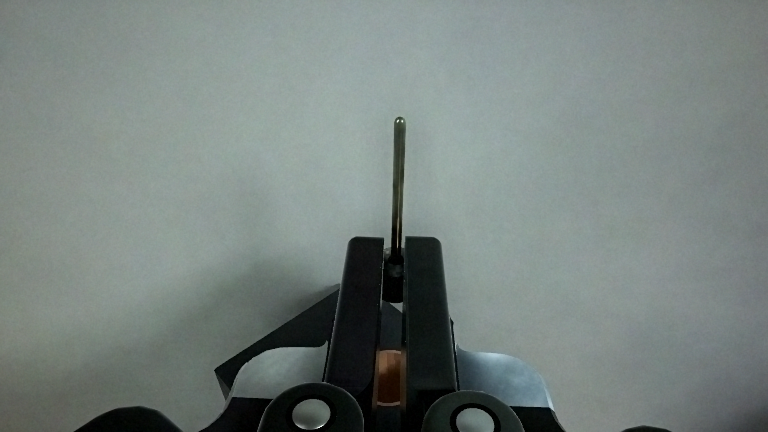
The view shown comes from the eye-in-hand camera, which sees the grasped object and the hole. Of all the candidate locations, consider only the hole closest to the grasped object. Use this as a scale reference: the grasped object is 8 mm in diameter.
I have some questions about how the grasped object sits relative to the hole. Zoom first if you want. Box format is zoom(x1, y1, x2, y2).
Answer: zoom(290, 42, 680, 432)
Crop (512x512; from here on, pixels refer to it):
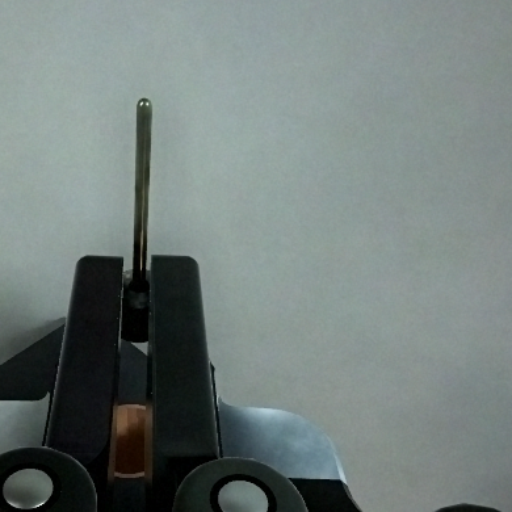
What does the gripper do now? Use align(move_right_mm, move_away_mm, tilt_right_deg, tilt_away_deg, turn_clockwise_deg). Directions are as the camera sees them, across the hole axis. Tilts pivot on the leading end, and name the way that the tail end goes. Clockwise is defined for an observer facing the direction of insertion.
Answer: align(-2.2, -7.9, -3, 5, 0)
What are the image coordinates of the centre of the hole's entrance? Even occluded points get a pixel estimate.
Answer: (129, 439)
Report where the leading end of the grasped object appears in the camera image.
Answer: (137, 323)
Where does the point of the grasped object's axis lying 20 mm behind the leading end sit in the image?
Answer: (140, 223)
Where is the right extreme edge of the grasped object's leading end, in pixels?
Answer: (164, 323)
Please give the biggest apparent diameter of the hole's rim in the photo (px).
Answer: 79
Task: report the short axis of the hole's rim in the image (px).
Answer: 66
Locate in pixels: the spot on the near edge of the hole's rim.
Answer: (131, 474)
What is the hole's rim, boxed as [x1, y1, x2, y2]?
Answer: [90, 407, 169, 474]
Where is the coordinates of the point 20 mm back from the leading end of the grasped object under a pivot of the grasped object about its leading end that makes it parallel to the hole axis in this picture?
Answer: (132, 215)
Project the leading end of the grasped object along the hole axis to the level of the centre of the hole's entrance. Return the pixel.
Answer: (141, 397)
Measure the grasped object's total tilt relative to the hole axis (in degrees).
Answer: 6
